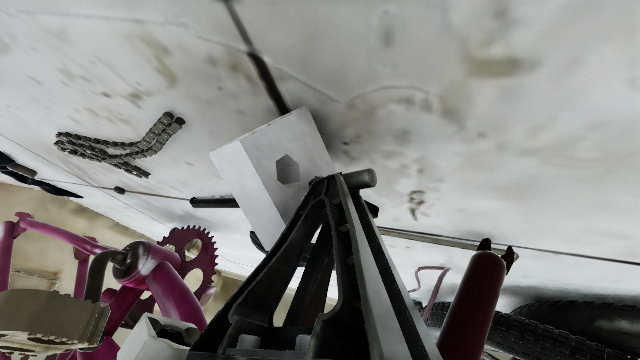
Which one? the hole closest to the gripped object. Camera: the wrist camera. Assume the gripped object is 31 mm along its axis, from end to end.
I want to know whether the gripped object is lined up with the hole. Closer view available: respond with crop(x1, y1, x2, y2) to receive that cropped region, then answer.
crop(250, 90, 430, 270)
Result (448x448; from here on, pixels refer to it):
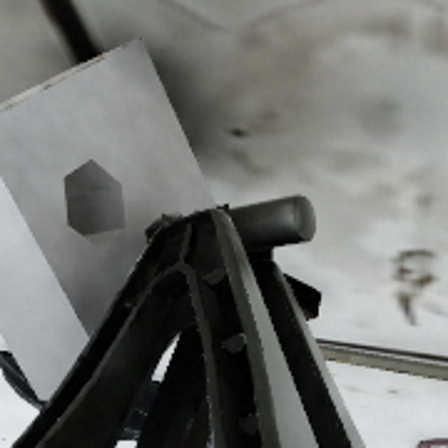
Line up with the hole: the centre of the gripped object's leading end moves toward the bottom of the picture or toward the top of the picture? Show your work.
Leading end at (159, 245), hole at (96, 203)
Gap along the axis ≈ 6.9 mm
Pushed straight in, it lands at (133, 249)
Its miss has a component of 52.2 px toward the bottom of the picture
Scale that way ≈ 5.08 px/mm
Offset = 52.2 / 5.08 = 10.3 mm
Answer: up
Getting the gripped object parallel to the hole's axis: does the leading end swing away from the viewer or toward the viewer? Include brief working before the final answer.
If it were straight, the gripped object would be seen about 48° from end-on
It's seen about 54° from end-on
Its tail end leans 54 - 48 = 6° away from the viewer, so its leading end points toward the viewer
Answer: away
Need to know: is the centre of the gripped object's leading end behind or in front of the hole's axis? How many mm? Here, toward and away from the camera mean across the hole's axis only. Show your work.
Leading end at (159, 245), hole at (96, 203)
Gap along the axis ≈ 6.9 mm
Pushed straight in, it lands at (133, 249)
Its miss has a component of 28.3 px away from the viewer
Scale that way ≈ 3.65 px/mm
Offset = 28.3 / 3.65 = 7.8 mm
Answer: 7.8 mm behind
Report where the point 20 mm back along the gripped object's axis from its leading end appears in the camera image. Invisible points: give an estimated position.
(248, 228)
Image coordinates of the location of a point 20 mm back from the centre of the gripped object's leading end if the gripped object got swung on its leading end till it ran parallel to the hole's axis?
(242, 232)
